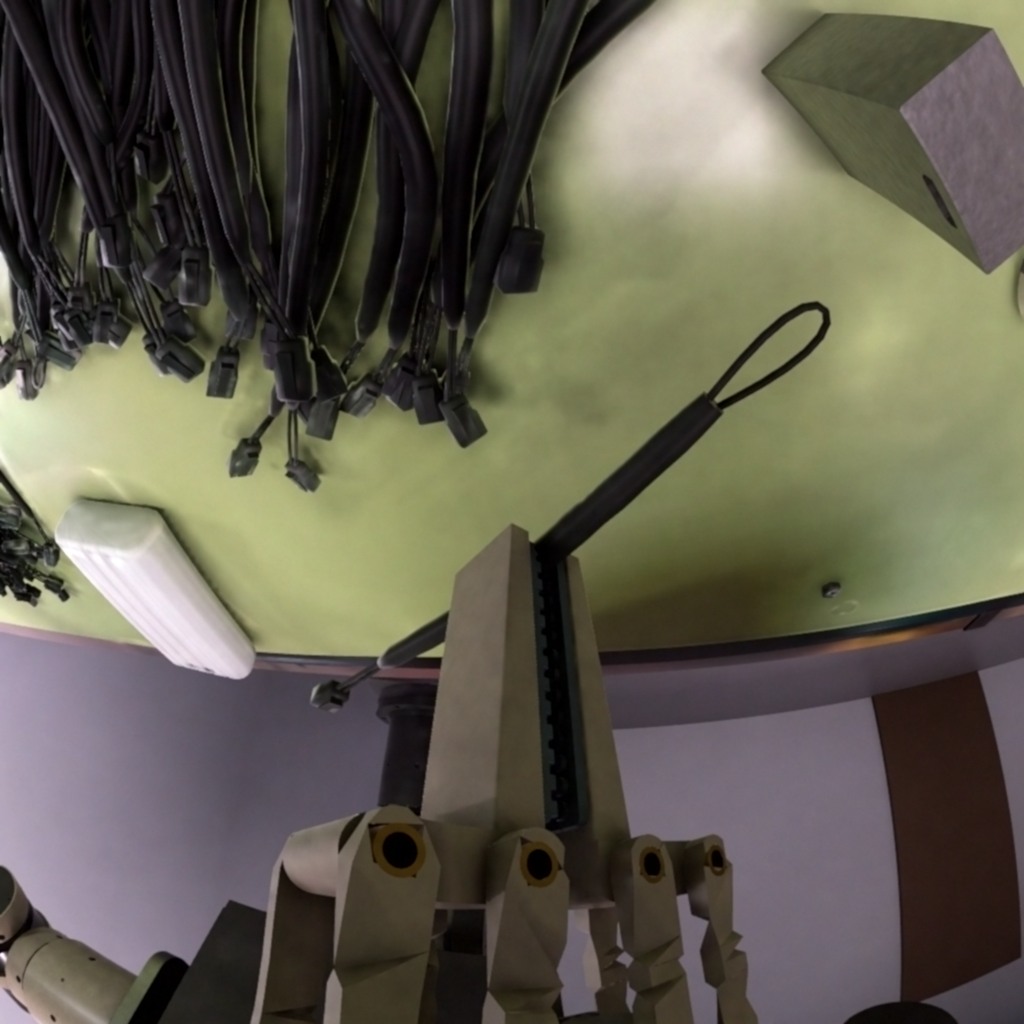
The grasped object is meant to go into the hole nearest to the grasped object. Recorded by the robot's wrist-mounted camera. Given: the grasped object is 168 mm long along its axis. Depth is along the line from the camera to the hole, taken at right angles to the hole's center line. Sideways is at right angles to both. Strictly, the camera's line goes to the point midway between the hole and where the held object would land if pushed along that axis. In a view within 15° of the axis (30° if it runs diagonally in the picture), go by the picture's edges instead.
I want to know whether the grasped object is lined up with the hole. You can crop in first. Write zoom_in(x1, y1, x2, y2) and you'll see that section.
zoom_in(570, 140, 980, 550)
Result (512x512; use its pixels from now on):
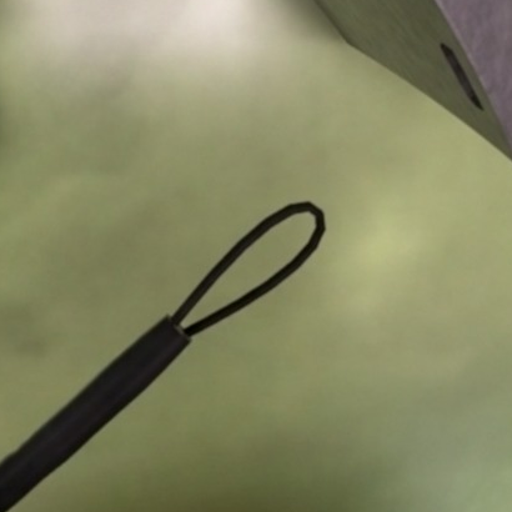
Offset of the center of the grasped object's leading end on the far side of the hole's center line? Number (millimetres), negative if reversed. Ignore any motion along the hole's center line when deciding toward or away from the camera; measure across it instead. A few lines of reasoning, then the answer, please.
Leading end at (322, 209), hole at (461, 76)
Gap along the axis ≈ 28.4 mm
Pushed straight in, it lands at (475, 81)
Its miss has a component of 7.7 px closer to the camera
Scale that way ≈ 2.07 px/mm
Offset = 7.7 / 2.07 = 3.7 mm
Final answer: -3.7
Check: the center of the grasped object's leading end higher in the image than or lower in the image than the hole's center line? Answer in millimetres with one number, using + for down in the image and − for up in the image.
1.6
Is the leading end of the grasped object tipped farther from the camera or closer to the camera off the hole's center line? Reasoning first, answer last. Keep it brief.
If it were straight, the grasped object would be seen about 90° from end-on
It's seen about 80° from end-on
Its back end leans 90 - 80 = 10° closer to the camera, so its leading end points farther from the camera
Final answer: Farther
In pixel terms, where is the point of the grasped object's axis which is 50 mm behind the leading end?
(46, 434)
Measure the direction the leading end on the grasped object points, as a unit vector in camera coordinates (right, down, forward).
[0.65, -0.55, -0.52]
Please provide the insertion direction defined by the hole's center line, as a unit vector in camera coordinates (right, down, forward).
[0.57, -0.49, -0.66]
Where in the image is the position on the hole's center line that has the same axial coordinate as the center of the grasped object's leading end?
(314, 199)
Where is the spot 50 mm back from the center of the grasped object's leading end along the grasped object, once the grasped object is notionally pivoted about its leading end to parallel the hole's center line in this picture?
(62, 417)
